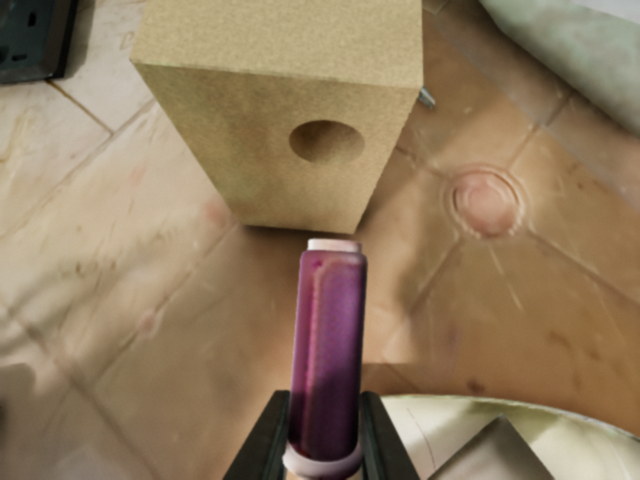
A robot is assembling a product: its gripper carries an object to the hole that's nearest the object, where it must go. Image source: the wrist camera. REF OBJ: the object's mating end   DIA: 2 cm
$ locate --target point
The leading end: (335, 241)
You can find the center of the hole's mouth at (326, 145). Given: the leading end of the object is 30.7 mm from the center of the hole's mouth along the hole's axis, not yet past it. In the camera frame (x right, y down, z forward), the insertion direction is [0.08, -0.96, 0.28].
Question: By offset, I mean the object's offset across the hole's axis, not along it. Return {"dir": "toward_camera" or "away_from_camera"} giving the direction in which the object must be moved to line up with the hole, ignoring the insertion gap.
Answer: {"dir": "toward_camera"}
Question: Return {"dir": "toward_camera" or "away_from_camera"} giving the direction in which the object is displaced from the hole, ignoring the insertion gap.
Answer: {"dir": "away_from_camera"}
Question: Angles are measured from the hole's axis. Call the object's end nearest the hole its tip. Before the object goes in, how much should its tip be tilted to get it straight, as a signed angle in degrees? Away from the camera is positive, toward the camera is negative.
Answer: +12°
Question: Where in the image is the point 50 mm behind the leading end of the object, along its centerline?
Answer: (324, 414)
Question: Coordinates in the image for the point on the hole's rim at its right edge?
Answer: (365, 147)
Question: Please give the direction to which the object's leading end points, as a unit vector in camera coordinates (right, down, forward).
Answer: [0.07, -1.00, 0.07]
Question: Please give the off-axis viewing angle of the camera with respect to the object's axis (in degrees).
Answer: 86°
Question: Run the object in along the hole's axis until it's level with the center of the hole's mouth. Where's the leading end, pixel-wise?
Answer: (341, 151)
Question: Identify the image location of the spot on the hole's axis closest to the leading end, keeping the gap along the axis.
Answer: (319, 236)
